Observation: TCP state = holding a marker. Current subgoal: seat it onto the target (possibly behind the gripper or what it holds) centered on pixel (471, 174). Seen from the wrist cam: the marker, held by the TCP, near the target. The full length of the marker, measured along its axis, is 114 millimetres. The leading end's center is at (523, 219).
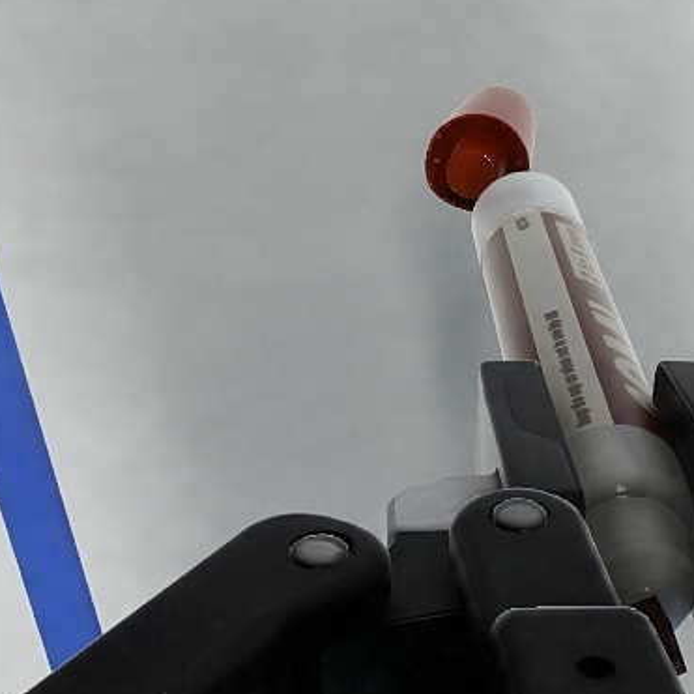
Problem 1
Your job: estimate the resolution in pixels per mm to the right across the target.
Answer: 5.9
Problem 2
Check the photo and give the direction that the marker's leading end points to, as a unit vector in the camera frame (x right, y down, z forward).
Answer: [-0.01, -0.42, 0.91]
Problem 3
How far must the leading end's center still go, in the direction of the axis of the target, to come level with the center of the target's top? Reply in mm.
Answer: 3 mm
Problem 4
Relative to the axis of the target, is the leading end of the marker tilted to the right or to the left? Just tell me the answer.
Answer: Left
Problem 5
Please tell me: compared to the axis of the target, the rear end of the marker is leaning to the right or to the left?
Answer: Right
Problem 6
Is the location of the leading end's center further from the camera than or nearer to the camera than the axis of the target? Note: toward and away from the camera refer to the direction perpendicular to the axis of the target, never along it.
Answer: Further
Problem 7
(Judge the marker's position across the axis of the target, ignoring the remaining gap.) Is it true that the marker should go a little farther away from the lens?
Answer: No
